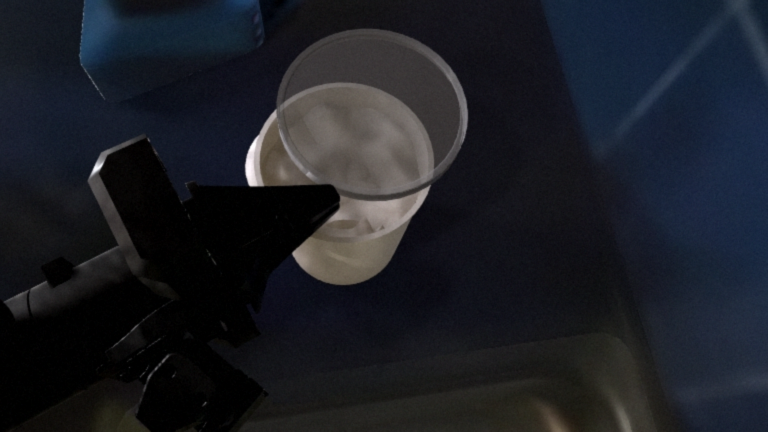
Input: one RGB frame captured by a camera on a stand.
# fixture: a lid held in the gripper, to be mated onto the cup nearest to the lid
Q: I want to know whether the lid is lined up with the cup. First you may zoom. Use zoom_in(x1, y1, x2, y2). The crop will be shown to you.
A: zoom_in(130, 0, 530, 400)
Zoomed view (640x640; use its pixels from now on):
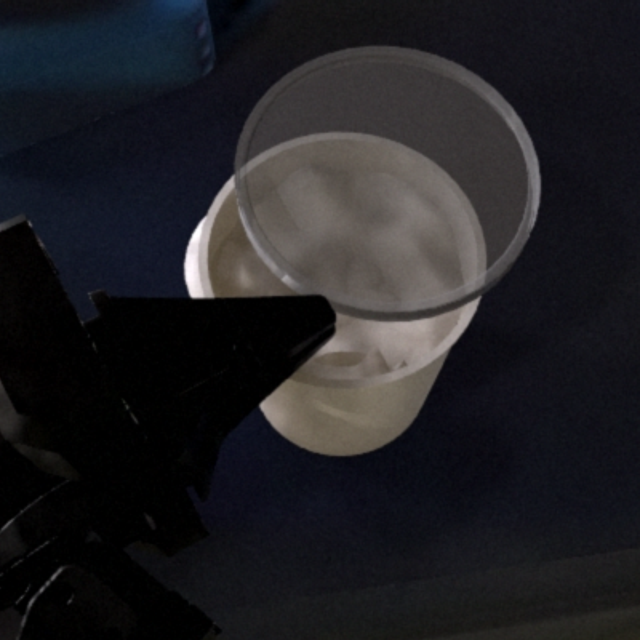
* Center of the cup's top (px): [344, 252]
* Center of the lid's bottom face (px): [387, 183]
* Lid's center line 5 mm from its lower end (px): [388, 176]
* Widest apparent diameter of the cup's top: 290 px
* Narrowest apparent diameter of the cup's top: 256 px
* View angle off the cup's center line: 28°
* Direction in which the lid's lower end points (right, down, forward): [-0.09, 0.36, 0.93]
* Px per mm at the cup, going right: 2.6
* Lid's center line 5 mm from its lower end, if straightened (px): [388, 176]
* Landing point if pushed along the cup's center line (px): [385, 205]
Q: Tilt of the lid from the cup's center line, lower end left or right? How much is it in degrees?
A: Left, 1°
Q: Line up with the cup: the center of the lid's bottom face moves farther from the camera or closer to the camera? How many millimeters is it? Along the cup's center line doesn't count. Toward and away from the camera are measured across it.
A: Closer, 22.5 mm
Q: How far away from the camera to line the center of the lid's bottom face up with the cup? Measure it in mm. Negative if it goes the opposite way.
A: -22.5
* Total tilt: 2°
